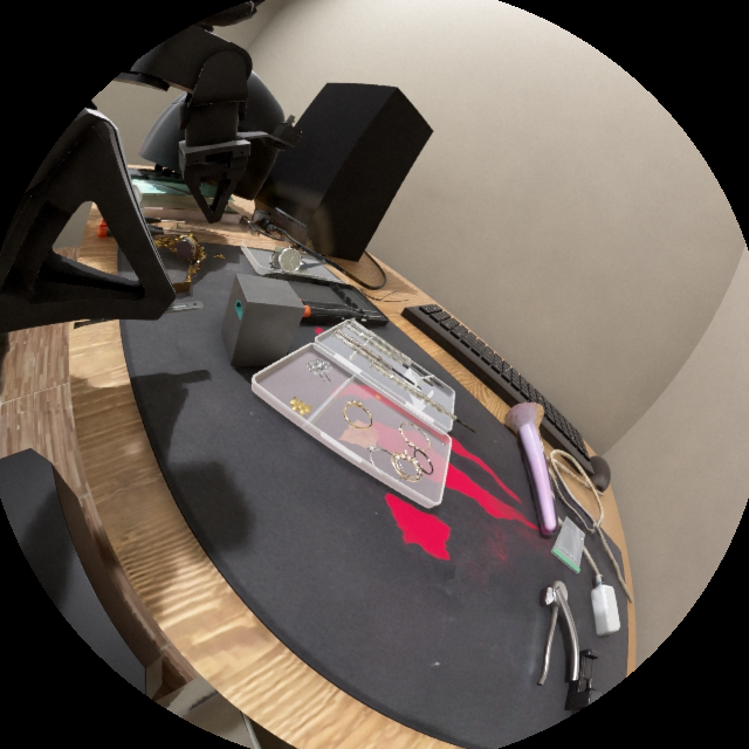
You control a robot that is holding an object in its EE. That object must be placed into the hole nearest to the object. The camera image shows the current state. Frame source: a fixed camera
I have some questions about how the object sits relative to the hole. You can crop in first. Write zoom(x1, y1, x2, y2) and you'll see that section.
zoom(130, 250, 250, 370)
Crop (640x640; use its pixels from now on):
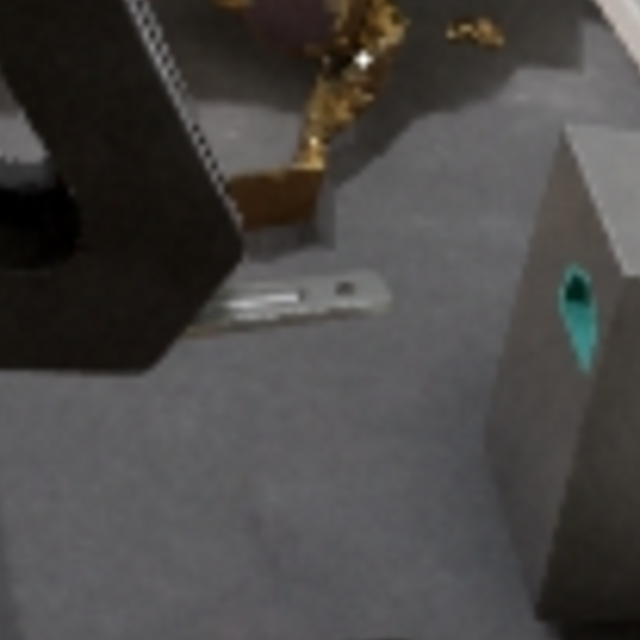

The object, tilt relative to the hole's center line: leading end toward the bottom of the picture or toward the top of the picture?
up

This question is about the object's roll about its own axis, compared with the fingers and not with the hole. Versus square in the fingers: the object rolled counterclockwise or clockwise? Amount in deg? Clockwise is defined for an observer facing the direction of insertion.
Unclear from this view: somewhere between 1 deg clockwise and 36 deg counterclockwise. A closer look or another angle would help.

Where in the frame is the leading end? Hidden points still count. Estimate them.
[387, 289]

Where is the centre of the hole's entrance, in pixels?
[579, 307]

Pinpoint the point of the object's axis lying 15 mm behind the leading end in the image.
[233, 308]

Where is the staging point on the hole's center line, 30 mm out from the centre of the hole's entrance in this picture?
[279, 289]

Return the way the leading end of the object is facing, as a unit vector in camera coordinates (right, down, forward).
[0.60, -0.21, 0.77]

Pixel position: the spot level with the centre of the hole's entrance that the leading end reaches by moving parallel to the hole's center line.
[586, 303]

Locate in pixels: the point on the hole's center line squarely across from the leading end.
[383, 294]

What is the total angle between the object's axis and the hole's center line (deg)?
11 deg
